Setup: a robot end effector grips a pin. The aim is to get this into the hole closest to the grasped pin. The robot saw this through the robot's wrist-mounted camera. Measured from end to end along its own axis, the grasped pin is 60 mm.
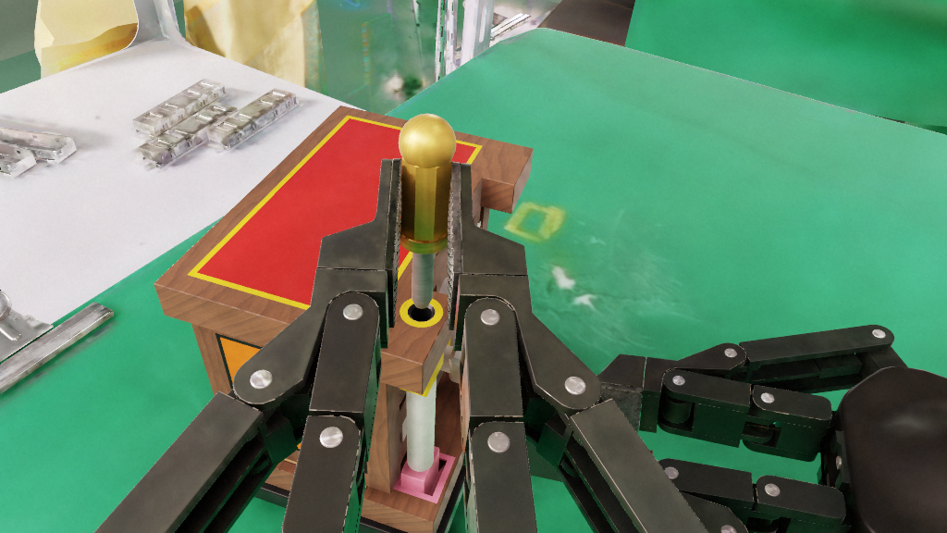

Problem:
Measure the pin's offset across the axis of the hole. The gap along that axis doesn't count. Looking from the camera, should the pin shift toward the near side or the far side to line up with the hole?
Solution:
Far side

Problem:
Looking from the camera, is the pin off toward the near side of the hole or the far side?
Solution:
Near side

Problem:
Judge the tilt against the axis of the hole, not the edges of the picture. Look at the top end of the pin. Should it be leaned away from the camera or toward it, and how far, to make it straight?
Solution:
Toward the camera, 2.2 degrees

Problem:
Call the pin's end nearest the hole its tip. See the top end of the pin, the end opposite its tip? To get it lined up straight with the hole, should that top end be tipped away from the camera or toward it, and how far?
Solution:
Toward the camera, 2.2 degrees.

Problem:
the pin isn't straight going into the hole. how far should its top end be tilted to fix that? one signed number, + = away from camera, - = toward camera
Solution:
-2.2°
